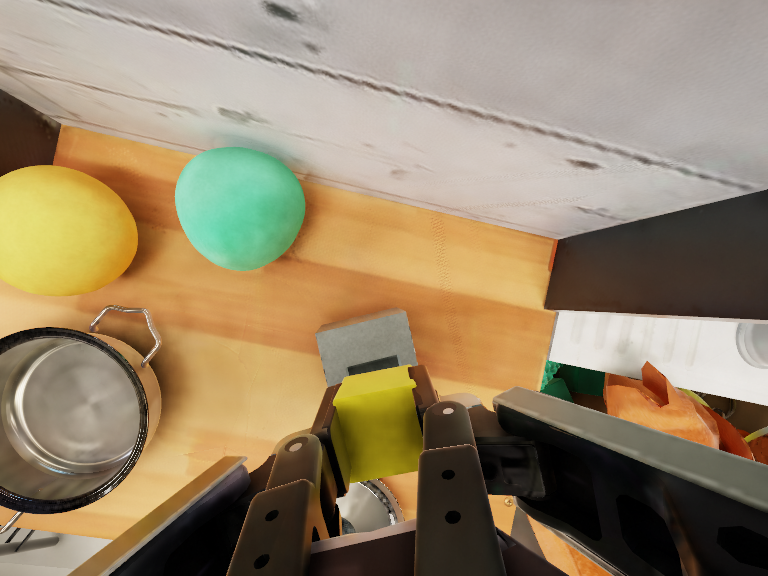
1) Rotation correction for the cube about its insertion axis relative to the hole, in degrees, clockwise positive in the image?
-2

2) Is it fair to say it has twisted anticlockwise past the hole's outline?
No

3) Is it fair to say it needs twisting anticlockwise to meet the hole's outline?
Yes

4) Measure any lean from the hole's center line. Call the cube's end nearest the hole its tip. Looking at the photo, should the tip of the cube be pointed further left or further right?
It should be pointed further left.

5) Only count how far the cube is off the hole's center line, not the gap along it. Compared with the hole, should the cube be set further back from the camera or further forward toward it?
Further back

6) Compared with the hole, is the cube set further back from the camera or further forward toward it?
Further forward

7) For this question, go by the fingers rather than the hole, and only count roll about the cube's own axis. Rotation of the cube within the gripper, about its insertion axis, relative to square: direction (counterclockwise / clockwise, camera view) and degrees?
clockwise, 3°

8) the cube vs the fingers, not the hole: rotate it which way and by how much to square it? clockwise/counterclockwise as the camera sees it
counterclockwise, 3°

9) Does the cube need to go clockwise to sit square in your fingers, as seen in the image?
No
